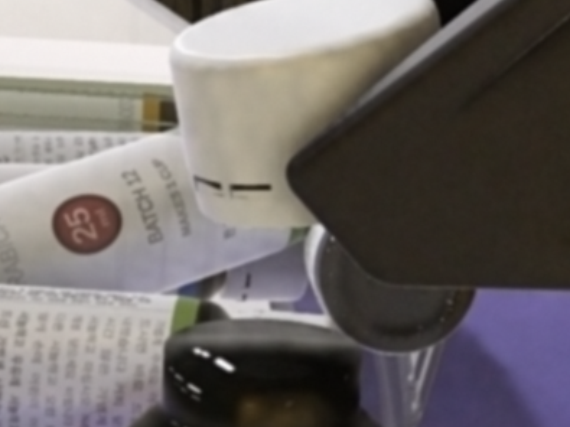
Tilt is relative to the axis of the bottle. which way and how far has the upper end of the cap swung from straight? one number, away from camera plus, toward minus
-3°

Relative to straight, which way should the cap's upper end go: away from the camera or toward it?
Its upper end should go away from the camera.

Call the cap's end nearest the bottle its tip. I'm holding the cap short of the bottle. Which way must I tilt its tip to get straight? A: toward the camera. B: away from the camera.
A

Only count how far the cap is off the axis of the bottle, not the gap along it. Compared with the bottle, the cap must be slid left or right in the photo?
Left

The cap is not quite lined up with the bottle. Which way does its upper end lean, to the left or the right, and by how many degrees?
To the left, 13°

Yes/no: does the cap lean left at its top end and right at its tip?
yes

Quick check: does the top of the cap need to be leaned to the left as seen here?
No.

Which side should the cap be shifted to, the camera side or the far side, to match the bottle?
The far side, 2.1 mm.

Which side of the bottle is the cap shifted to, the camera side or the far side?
The camera side, 2.1 mm.

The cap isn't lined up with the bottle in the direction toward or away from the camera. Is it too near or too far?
Too near
